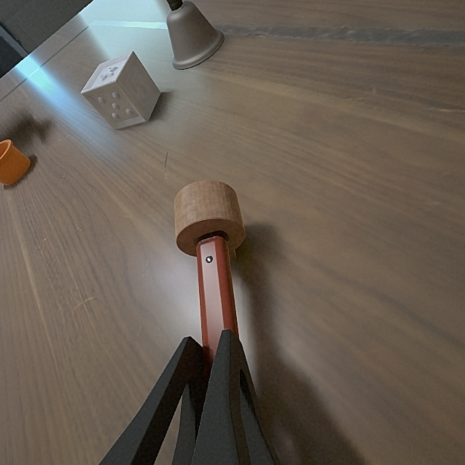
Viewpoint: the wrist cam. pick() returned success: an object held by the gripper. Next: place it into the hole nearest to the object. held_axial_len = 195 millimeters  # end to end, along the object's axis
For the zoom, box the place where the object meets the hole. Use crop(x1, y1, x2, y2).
crop(100, 170, 290, 360)
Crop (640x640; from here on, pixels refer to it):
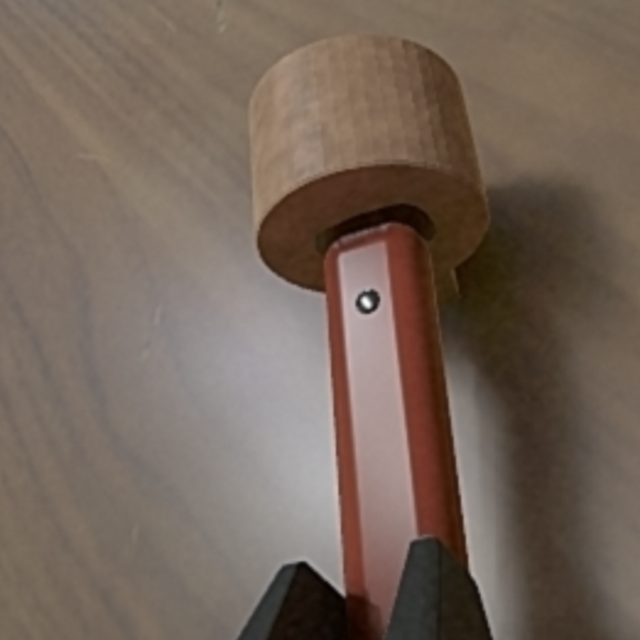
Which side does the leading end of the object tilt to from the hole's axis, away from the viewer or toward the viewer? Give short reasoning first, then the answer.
If it were straight, the object would be seen about 56° from end-on
It's seen about 64° from end-on
Its back end leans 64 - 56 = 8° away from the viewer, so its leading end points toward the viewer
Final answer: Toward
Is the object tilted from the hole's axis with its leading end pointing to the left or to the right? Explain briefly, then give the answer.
Leading end at [375, 234]
30 mm back along its center line: [392, 411]
If it were straight, that would be at [398, 401]
The difference has a component of 7.2 px to the left
At about 6.71 px/mm, that's 7.2 / 6.71 = 1.1 mm
Its back end leans asin(1.1 / 30) = 2° that way, so its leading end points to the right
Final answer: Right
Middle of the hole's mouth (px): [374, 236]
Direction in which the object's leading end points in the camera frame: [-0.12, -0.88, 0.46]
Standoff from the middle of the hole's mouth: 1.1 mm
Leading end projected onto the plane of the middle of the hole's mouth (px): [374, 228]
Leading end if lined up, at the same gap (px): [375, 242]
